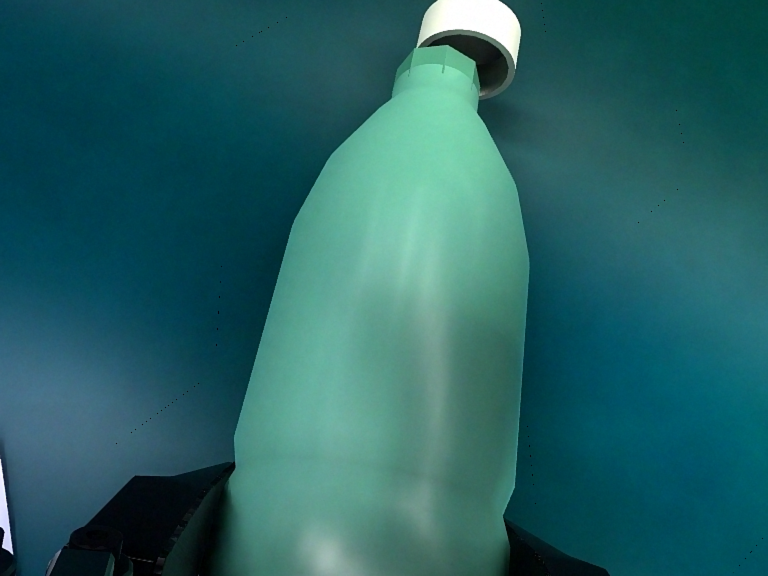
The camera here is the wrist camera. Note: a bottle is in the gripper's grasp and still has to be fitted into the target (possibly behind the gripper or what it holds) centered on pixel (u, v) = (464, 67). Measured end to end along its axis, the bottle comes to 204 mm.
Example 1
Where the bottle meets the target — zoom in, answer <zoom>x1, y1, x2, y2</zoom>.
<zoom>240, 0, 630, 390</zoom>
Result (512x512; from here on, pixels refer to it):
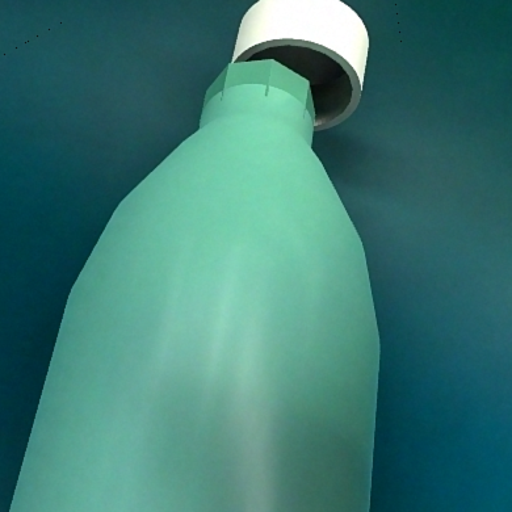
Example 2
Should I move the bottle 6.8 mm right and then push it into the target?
No. Tilt the bottle's back end 7° away from the camera, pivoting on its leading end. Then make that move, and slide it straight in.
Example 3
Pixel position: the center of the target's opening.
(294, 88)
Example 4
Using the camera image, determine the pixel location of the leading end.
(261, 102)
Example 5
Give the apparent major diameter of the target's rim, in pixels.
116 px
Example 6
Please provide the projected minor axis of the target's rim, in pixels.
80 px
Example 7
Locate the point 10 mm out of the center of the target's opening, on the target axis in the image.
(287, 123)
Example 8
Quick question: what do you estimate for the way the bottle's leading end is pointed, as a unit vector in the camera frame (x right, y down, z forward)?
[0.16, -0.86, 0.48]
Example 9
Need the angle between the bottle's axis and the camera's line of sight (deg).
44°
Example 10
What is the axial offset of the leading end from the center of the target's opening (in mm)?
5.5 mm
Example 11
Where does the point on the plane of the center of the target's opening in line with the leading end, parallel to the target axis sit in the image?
(265, 83)
